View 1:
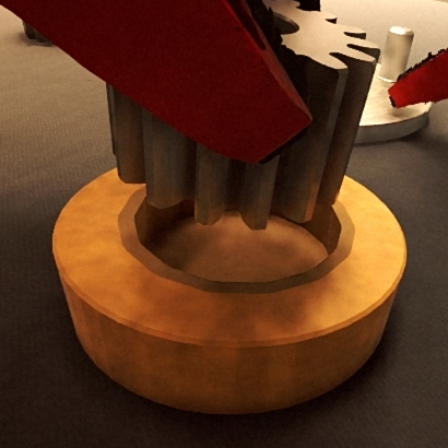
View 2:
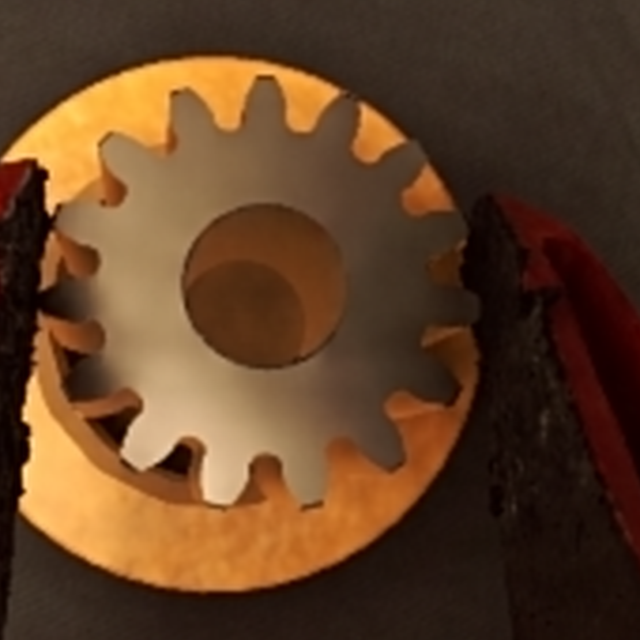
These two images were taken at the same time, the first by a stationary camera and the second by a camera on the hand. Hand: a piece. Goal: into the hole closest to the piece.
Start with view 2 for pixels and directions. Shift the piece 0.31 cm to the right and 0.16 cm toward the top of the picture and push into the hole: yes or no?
No. That move goes the wrong way. Swing the piece's top 4° to the left and 4° toward the bottom of the picture, pivoting on its bottom. Move the piece 0.31 cm to the left and 0.16 cm toward the top of the picture. Then slide it straight in.
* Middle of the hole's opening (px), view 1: [242, 216]
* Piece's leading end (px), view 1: [234, 162]
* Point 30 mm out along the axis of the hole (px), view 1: [247, 71]
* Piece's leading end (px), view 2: [241, 323]
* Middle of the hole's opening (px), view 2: [214, 319]
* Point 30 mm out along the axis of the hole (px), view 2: [216, 297]
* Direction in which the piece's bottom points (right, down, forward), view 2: [-0.06, 0.31, 0.95]
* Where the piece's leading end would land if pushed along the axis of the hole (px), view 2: [237, 331]
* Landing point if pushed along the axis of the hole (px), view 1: [233, 223]
